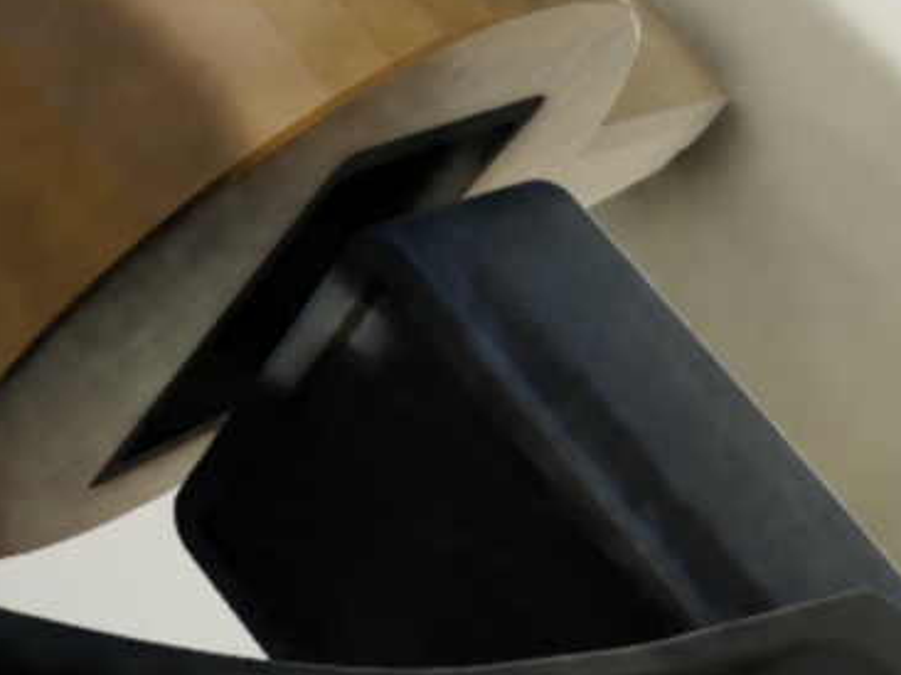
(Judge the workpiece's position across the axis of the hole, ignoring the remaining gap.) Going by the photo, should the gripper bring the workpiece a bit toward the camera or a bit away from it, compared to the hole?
A bit away from the camera, 8.3 mm.
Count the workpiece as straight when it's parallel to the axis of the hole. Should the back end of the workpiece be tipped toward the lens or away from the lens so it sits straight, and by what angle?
Away from the lens, 6°
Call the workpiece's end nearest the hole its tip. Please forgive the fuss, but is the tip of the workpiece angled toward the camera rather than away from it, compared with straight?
No
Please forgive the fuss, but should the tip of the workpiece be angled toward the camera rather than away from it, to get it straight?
Yes
